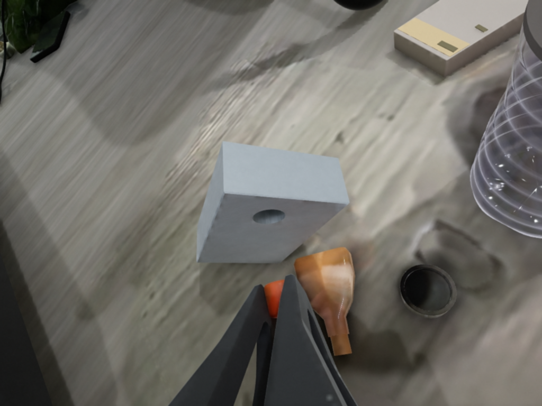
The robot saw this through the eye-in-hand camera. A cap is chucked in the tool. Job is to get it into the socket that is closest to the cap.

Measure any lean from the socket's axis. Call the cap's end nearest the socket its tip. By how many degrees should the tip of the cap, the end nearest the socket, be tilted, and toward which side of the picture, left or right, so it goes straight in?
6° to the right

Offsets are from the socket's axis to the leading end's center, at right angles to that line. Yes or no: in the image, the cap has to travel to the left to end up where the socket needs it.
Yes

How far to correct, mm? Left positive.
1 mm

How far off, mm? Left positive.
-1 mm

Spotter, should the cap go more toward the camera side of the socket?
Yes

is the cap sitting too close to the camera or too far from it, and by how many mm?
too far from the camera, 8 mm
